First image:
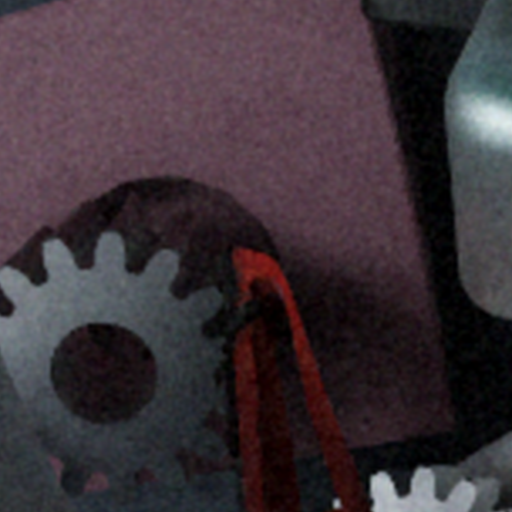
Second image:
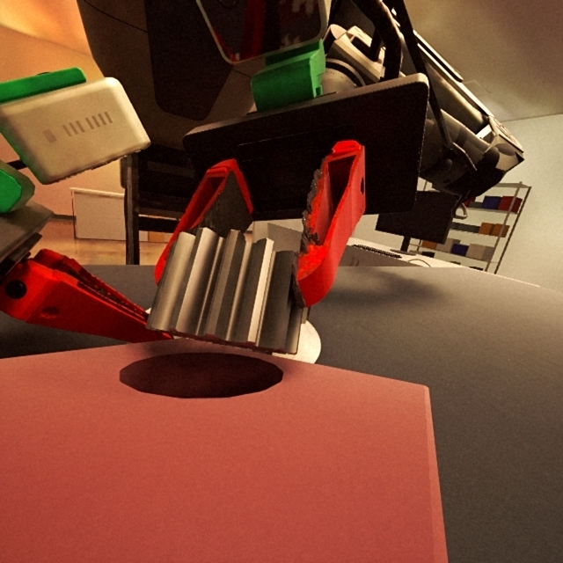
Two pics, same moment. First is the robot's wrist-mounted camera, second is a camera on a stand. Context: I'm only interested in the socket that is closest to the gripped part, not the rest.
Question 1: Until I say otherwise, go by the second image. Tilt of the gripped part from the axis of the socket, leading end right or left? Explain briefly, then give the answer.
Leading end at [224, 343]
20 mm back along its center line: [239, 277]
If it were straight, that would be at [231, 273]
The difference has a component of 8.9 px right
At about 3.37 px/mm, that's 8.9 / 3.37 = 2.6 mm
Its rear end leans asin(2.6 / 20) = 7° that way, so its leading end points left
=> Left

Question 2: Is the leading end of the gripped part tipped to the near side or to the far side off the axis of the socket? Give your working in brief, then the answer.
If it were straight, the gripped part would be seen about 80° from end-on
It's seen about 92° from end-on
Its rear end leans 92 - 80 = 12° to the far side, so its leading end points to the near side
=> Near side
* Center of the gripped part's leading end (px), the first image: [130, 319]
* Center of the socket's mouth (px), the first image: [163, 303]
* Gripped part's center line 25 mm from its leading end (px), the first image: [104, 373]
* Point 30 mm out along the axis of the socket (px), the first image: [118, 316]
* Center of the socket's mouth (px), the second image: [207, 368]
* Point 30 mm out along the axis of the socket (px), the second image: [217, 265]
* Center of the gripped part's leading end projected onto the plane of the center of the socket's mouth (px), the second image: [222, 370]
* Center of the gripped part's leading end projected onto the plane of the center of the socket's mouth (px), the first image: [141, 315]
